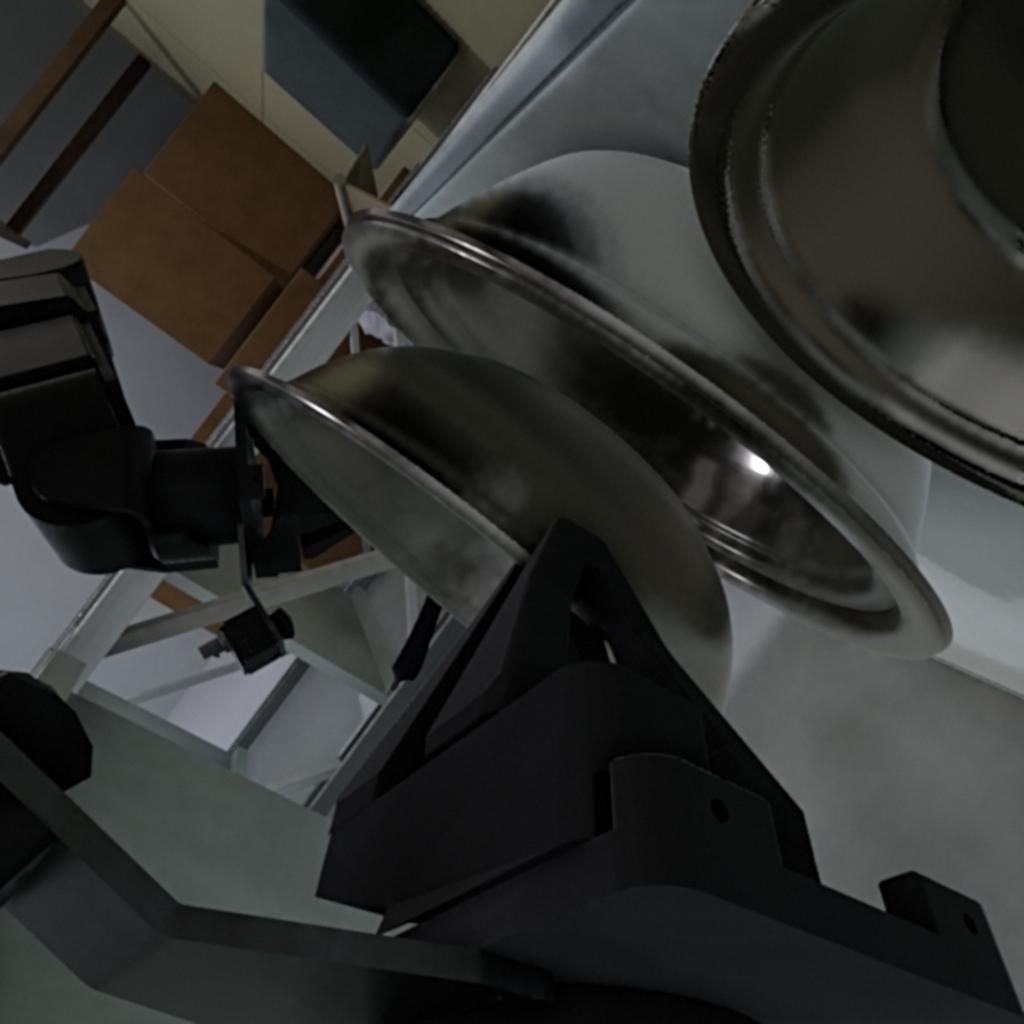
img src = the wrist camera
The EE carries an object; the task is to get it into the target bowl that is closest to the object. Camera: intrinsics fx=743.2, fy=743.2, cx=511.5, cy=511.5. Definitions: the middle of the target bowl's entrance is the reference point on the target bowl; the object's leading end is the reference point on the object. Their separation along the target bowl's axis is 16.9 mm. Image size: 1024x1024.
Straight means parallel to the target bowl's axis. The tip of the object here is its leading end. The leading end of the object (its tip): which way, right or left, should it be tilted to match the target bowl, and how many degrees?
Left, 2°
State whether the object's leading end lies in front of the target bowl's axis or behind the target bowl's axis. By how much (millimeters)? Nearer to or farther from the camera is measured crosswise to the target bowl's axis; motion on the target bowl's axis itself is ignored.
Unclear from this view: probably between 9.0 mm in front and 1.0 mm behind. A closer look or another angle would help.
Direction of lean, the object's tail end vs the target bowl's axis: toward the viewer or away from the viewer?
toward
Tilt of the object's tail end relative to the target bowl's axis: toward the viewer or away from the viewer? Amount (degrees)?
toward, 12°
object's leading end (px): (565, 476)
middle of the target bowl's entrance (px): (614, 459)
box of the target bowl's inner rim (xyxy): [368, 250, 906, 641]
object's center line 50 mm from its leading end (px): (482, 579)
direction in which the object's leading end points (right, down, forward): [0.62, -0.75, 0.24]
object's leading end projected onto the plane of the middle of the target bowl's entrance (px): (592, 440)
